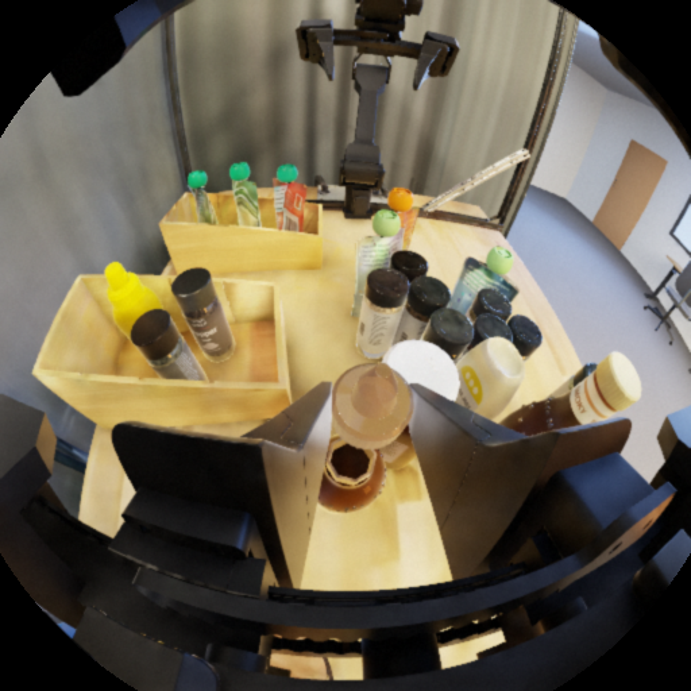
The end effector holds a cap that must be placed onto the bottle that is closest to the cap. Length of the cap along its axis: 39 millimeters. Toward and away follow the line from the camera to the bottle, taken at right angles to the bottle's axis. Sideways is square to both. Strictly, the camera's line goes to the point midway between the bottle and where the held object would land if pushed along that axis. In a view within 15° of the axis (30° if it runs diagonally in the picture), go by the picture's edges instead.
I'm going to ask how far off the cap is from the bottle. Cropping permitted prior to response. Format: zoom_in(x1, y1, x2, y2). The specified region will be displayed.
zoom_in(270, 350, 460, 540)
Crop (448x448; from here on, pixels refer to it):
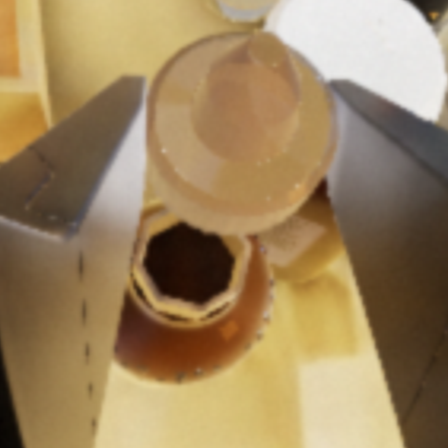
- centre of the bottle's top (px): (193, 254)
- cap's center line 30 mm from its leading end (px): (256, 79)
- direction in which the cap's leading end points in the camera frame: [-0.03, 0.53, 0.85]
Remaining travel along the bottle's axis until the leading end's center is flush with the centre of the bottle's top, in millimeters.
Hard to tell from nearly end-on: probably 25 to 40 mm. A look from the side would settle it.
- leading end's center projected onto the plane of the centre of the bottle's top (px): (210, 203)
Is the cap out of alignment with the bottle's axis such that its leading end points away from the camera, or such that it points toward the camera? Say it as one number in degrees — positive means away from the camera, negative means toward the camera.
5
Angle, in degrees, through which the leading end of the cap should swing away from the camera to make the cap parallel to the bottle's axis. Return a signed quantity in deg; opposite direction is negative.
-5
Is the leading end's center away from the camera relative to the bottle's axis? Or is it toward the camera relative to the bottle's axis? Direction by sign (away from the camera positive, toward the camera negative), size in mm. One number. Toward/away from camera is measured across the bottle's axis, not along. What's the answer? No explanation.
11.8
